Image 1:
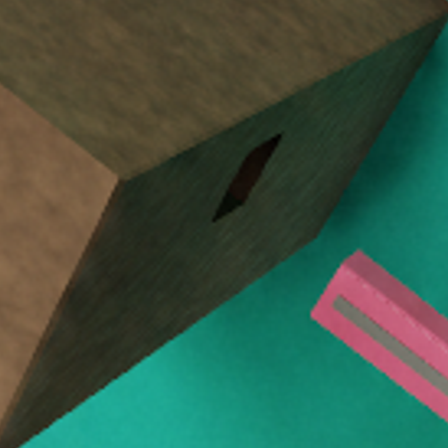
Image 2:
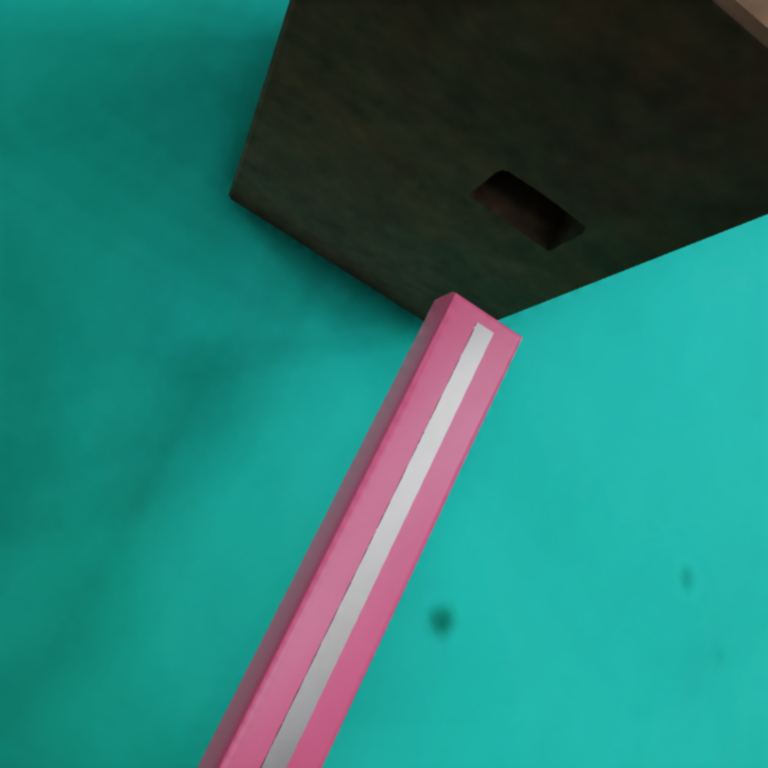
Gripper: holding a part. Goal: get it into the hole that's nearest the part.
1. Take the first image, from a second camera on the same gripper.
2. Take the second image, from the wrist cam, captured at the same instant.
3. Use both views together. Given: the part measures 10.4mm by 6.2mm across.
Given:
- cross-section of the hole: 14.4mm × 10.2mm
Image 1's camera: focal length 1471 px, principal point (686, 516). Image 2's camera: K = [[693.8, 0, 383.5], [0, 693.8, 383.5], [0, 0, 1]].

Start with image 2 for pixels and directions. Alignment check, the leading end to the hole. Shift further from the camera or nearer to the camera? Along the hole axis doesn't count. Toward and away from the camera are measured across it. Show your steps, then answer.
Image 2: leading end at (479, 317), hole at (527, 211)
Image 1: leading end at (333, 283), hole at (246, 178)
Let g be the gap along the axis, d the offset away from image 2's camera, and s the offset to the right in image 2
s ≈ 0.5 mm
In image 2 it looks 13.4 mm out along the axis: 0.85 g + 0.53 d = 13.4
In image 1 it looks 3.9 mm across the axis (down is positive): -0.79 d - 0.61 s = 3.9
Solving: g = 19.1 mm, d = -5.3 mm
Answer: Further

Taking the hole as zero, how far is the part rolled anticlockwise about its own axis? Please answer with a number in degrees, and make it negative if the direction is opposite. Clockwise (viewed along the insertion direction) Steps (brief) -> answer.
Across its leading end, its midline runs from (445, 294) to (513, 339)
Matched to the hole, that would run from (444, 295) to (513, 339)
So it's rolled about 2° clockwise
Answer: -2

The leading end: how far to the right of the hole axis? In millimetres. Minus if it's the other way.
0.5

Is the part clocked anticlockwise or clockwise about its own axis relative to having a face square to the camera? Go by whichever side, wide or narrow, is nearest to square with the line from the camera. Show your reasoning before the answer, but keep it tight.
Across its leading end, its midline runs from (445, 294) to (513, 339)
Square to the camera, that would run from (440, 299) to (518, 336)
So it's rolled about 21° clockwise
Answer: Clockwise

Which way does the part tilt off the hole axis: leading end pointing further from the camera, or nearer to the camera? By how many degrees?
0°

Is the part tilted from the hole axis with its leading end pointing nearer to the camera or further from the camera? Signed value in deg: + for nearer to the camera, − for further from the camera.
0
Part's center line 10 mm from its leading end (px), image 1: (389, 327)
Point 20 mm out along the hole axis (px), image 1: (358, 268)
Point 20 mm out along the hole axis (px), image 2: (466, 336)
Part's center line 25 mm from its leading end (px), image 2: (388, 504)
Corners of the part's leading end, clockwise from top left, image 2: (434, 299), (456, 289), (526, 336), (500, 342)
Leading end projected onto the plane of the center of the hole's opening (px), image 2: (541, 192)
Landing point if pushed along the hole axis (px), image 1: (223, 196)

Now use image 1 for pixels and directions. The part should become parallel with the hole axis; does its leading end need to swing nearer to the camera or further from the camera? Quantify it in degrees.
0°
